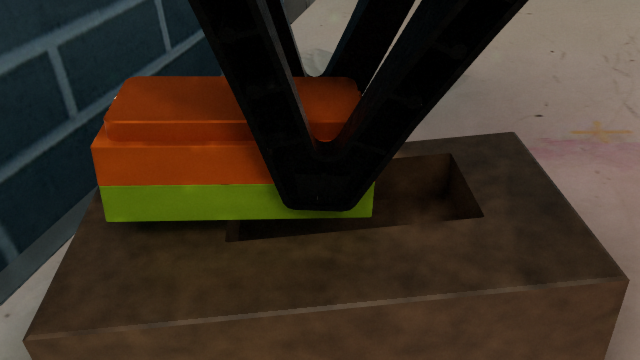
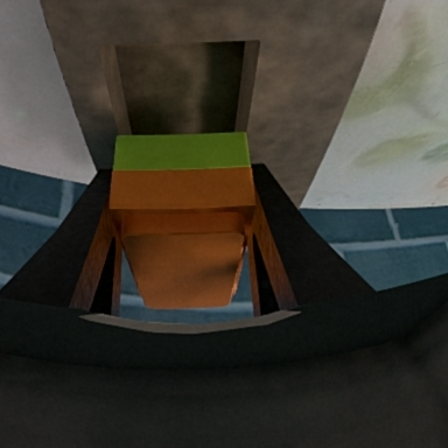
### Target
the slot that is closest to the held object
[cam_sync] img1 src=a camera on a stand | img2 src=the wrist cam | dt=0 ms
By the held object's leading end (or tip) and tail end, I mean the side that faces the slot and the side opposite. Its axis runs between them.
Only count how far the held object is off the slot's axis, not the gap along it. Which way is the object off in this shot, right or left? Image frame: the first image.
It's off to the left.
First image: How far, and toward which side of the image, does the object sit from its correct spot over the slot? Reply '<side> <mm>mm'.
left 27.0mm
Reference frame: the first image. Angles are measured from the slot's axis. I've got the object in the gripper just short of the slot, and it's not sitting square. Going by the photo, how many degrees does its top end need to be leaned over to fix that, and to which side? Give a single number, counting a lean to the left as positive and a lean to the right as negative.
6°
